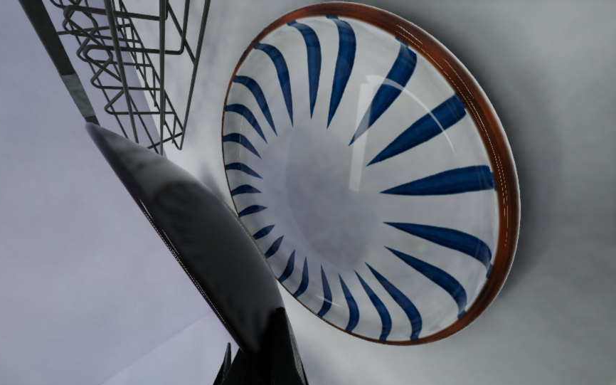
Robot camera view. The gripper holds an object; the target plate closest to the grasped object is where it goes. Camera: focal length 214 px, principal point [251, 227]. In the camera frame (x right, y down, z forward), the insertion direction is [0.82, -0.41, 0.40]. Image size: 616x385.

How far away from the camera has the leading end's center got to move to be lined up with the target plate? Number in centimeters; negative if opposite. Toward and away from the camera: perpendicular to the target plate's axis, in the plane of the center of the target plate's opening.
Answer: -3.36
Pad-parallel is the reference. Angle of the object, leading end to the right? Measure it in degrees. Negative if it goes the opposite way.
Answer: 50
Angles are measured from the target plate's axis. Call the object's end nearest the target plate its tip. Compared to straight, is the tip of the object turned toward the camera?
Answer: Yes
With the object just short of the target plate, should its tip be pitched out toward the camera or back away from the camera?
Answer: Back away from the camera
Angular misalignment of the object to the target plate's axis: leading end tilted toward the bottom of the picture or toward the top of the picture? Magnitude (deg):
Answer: 8 degrees up
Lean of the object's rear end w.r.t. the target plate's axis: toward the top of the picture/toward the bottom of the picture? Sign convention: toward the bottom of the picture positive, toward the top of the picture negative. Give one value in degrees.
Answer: 8
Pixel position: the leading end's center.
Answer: [232, 242]
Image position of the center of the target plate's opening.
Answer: [292, 210]
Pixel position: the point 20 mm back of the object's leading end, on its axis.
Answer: [210, 258]
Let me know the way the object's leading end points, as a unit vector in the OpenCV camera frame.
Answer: [0.77, -0.55, 0.33]
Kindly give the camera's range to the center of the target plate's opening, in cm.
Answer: 15.3 cm
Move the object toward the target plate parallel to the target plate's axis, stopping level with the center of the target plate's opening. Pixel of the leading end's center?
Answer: [272, 221]
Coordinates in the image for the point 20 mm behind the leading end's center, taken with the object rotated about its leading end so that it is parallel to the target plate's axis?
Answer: [208, 254]
